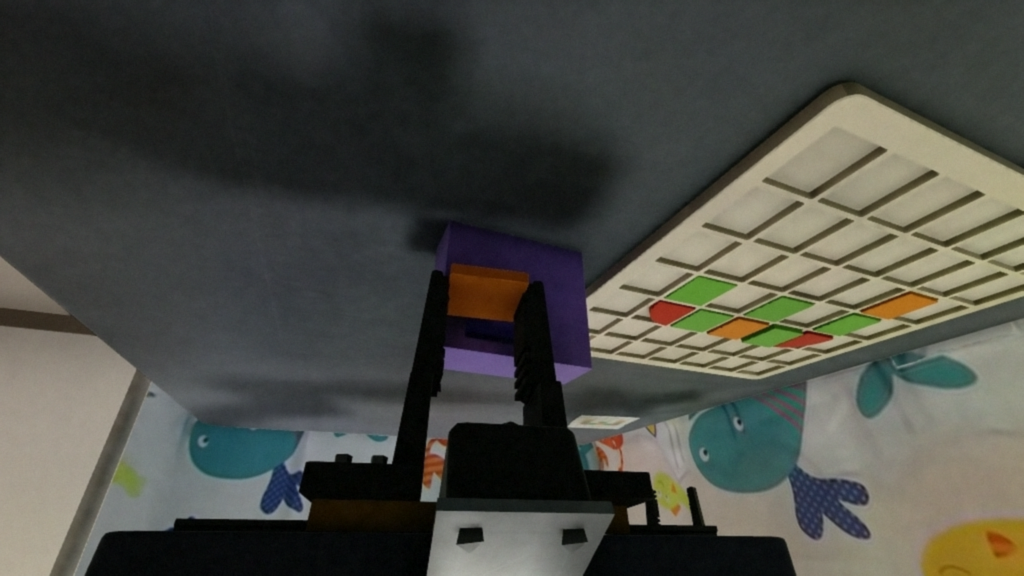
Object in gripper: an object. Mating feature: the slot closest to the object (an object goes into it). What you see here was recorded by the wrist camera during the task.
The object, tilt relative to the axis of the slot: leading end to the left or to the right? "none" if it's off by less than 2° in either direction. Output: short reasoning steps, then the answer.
Leading end at (479, 313)
20 mm back along its center line: (487, 283)
If it were straight, that would be at (498, 290)
The difference has a component of 10.6 px to the left
At about 2.79 px/mm, that's 10.6 / 2.79 = 3.8 mm
Its tail end leans asin(3.8 / 20) = 11° that way, so its leading end points to the right
Answer: Right
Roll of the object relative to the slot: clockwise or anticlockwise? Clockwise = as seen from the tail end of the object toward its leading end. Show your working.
Across its leading end, its midline runs from (445, 309) to (513, 317)
Matched to the slot, that would run from (445, 310) to (513, 316)
So it's rolled about 2° clockwise
Answer: Clockwise
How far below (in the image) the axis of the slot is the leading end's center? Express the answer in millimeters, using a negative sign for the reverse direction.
-2.1
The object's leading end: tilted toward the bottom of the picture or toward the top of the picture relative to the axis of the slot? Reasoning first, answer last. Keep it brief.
Leading end at (479, 313)
20 mm back along its center line: (487, 283)
If it were straight, that would be at (498, 290)
The difference has a component of 5.5 px toward the top of the picture
At about 2.56 px/mm, that's 5.5 / 2.56 = 2.1 mm
Its tail end leans asin(2.1 / 20) = 6° that way, so its leading end points toward the bottom of the picture
Answer: Down
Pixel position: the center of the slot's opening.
(502, 331)
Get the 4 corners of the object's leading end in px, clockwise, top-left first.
(445, 304), (513, 312), (513, 322), (444, 315)
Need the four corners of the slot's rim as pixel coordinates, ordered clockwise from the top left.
(466, 314), (537, 327), (537, 348), (464, 336)
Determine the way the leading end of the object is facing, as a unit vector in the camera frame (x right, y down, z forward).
[-0.20, 0.56, 0.80]
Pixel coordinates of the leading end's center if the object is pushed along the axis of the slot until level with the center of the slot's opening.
(472, 322)
